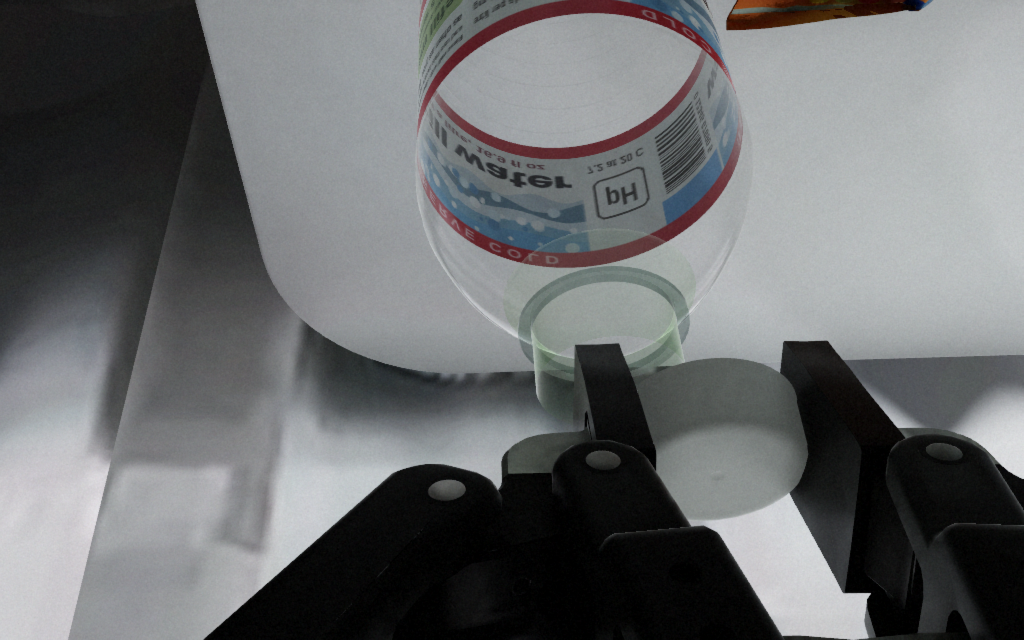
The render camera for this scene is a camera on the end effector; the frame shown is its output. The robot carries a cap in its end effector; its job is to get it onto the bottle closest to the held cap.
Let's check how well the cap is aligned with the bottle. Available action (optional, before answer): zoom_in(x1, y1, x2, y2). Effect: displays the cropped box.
zoom_in(410, 70, 980, 640)
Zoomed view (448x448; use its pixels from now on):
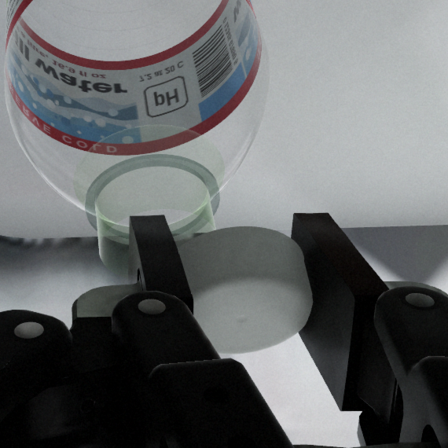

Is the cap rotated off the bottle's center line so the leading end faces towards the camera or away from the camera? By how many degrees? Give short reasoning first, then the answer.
If it were straight, the cap would be seen about 55° from end-on
It's seen about 55° from end-on
Its tail end leans 55 - 55 = 0°
Answer: 0°

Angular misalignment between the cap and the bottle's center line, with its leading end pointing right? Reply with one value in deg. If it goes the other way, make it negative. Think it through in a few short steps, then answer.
Leading end at (232, 271)
10 mm back along its center line: (240, 314)
If it were straight, that would be at (241, 314)
The difference has a component of 0.5 px left
At about 5.41 px/mm, that's 0.5 / 5.41 = 0.1 mm
Its tail end leans asin(0.1 / 10) = 1° that way, so its leading end points right
Answer: 1
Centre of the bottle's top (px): (152, 205)
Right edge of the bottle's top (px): (220, 194)
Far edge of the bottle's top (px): (161, 246)
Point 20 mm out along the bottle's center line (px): (162, 284)
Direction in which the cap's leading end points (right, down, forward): [-0.03, -0.75, 0.66]
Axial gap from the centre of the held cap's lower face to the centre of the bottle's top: 17.9 mm
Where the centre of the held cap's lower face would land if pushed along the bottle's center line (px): (218, 201)
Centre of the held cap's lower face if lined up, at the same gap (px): (161, 275)
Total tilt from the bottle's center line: 1°
